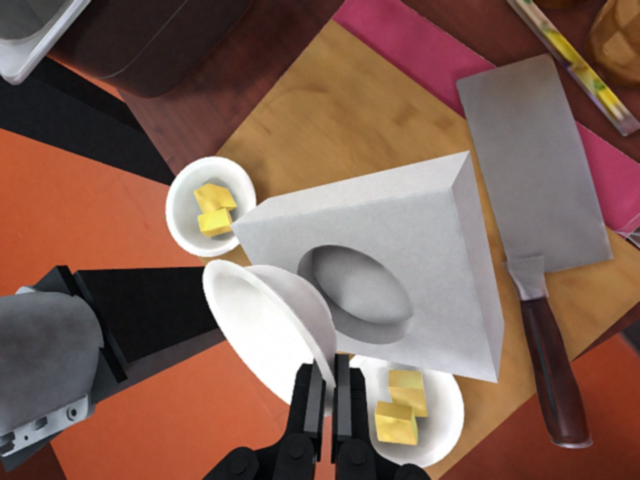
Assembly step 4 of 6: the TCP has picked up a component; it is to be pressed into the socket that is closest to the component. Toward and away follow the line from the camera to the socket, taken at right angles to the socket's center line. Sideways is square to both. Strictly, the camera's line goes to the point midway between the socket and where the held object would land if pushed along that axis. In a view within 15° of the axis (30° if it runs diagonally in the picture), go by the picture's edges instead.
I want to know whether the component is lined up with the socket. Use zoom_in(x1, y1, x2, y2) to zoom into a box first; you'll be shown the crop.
zoom_in(210, 120, 550, 460)
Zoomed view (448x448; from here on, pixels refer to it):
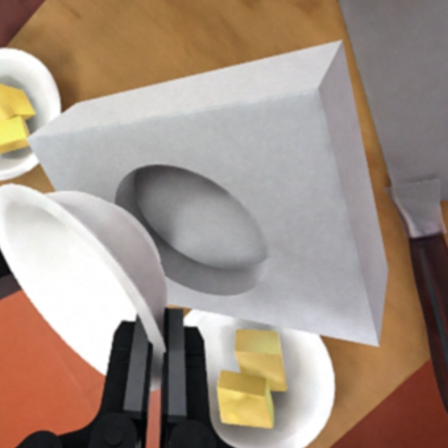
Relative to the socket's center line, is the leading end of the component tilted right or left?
Right
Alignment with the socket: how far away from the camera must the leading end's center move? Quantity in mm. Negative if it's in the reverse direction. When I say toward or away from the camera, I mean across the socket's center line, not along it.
-14.0
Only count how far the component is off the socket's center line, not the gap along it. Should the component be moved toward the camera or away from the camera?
toward the camera
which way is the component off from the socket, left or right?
left
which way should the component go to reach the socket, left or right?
right
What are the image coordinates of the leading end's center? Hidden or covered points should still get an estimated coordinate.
(123,241)
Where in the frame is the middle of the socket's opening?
(184,234)
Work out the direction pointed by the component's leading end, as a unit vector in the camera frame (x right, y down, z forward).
[0.63, -0.46, 0.62]
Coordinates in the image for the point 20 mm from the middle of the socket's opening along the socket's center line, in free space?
(162,268)
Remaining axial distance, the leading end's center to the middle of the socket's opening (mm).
12.3 mm
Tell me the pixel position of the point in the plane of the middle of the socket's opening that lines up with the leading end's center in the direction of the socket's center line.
(138,223)
